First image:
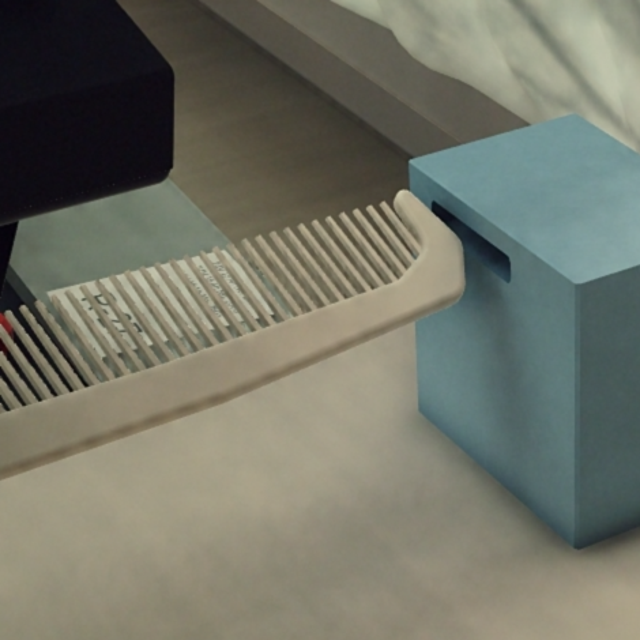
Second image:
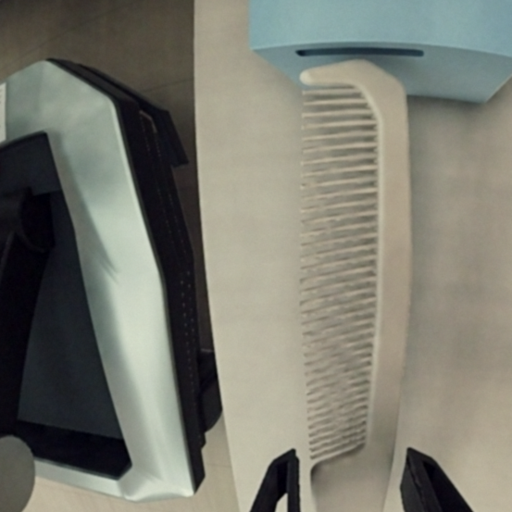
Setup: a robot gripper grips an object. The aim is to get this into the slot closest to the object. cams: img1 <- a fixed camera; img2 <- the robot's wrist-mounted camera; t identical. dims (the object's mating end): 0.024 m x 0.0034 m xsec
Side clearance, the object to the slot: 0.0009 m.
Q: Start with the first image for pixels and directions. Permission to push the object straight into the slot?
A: Not yet. Turn the object 32 deg anticlockwise, as seen from its back end. Then slide it straight in.
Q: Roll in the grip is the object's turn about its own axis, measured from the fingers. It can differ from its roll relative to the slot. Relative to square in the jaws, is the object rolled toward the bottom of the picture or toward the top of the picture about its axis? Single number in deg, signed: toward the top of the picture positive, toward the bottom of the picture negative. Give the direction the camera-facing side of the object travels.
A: -20
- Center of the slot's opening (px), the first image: (470, 241)
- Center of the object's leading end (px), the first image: (458, 242)
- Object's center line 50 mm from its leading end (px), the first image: (190, 325)
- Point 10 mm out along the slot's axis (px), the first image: (419, 256)
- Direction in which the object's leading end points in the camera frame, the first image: [0.84, -0.29, 0.45]
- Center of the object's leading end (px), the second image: (358, 59)
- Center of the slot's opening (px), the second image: (359, 51)
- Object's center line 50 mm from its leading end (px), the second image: (354, 276)
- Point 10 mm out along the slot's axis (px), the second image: (359, 92)
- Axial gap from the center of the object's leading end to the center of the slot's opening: 2.3 mm
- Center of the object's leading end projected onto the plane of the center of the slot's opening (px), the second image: (358, 50)
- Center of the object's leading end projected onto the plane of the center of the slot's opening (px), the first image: (469, 238)
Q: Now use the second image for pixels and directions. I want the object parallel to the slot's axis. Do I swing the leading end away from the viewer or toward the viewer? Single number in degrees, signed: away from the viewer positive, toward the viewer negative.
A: 0
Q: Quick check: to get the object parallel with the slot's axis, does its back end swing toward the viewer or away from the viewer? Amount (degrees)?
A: 0 deg
